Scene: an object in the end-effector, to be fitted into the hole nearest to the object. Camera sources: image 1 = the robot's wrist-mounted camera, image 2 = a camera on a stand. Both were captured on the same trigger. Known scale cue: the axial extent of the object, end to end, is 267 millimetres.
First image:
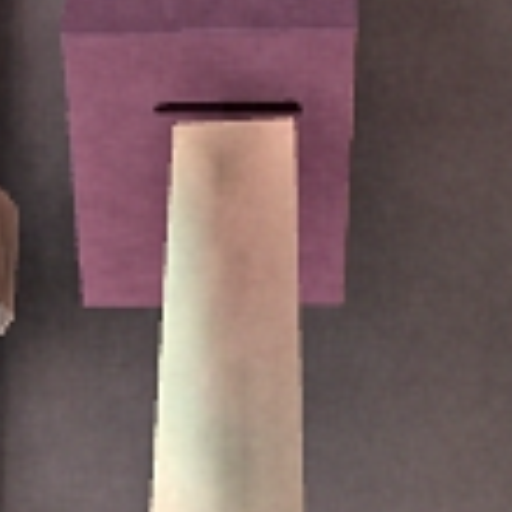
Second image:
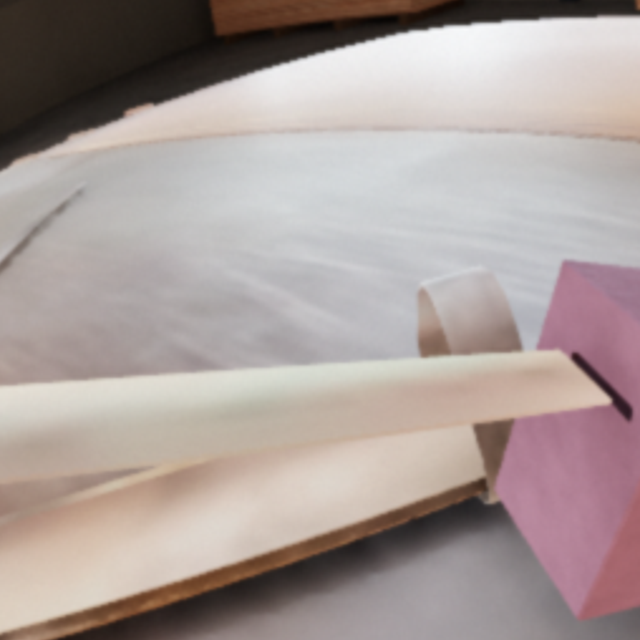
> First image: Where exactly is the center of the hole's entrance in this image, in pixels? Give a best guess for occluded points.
(227, 107)

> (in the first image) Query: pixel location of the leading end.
(234, 121)

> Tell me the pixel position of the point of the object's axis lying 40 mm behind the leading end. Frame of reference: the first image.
(232, 470)

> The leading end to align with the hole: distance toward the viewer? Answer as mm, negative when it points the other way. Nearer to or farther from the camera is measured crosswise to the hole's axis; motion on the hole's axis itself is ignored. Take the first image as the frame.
-1.5

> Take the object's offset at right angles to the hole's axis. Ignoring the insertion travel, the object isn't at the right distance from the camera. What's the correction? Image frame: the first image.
Move it farther from the camera.

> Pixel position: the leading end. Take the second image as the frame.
(584, 375)

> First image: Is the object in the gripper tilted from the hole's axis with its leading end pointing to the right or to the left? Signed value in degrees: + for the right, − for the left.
0

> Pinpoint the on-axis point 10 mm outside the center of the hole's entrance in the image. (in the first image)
(226, 184)

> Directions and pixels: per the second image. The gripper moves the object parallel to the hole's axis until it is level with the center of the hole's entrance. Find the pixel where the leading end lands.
(607, 375)

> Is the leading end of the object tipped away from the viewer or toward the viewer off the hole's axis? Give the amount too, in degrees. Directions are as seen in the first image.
Toward, 5°

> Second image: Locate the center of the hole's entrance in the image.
(600, 382)

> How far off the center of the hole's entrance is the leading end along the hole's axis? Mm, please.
3.4 mm

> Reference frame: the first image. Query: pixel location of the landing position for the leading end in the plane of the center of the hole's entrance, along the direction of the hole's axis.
(234, 96)

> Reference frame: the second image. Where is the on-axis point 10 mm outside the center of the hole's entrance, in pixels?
(531, 383)

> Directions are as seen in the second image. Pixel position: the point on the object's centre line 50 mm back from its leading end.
(138, 416)

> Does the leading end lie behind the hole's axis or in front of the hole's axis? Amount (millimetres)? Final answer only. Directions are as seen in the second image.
In front, 1.4 mm

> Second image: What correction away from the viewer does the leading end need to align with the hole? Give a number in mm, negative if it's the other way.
+1.4
